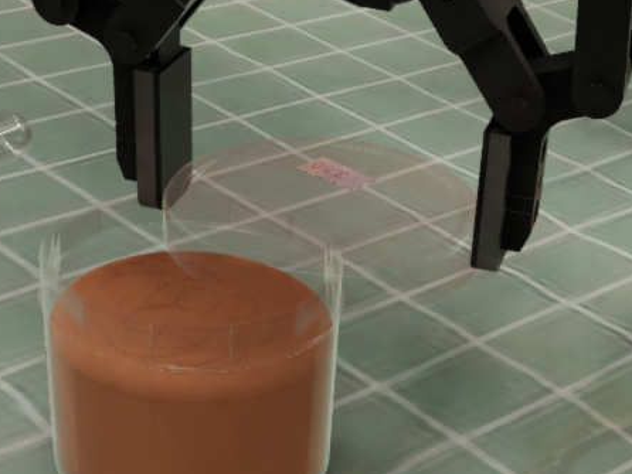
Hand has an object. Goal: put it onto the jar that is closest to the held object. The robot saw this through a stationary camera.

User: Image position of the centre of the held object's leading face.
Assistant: [324, 237]
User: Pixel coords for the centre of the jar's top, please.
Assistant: [194, 254]
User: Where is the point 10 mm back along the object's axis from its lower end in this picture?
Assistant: [326, 202]
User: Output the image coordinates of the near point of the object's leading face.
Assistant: [328, 315]
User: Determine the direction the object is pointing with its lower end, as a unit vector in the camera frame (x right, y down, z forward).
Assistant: [-0.10, 0.79, 0.60]
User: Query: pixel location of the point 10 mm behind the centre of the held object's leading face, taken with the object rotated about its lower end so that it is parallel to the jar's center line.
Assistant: [326, 202]
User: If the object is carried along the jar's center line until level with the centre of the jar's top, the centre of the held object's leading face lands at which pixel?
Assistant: [323, 267]
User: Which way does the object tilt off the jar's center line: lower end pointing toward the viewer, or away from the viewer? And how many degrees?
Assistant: 1 degree toward
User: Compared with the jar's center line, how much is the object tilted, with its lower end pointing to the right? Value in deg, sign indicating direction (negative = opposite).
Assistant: 1
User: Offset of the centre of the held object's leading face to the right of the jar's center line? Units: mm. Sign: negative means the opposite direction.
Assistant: 33.8
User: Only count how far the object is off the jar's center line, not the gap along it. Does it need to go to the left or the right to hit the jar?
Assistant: left
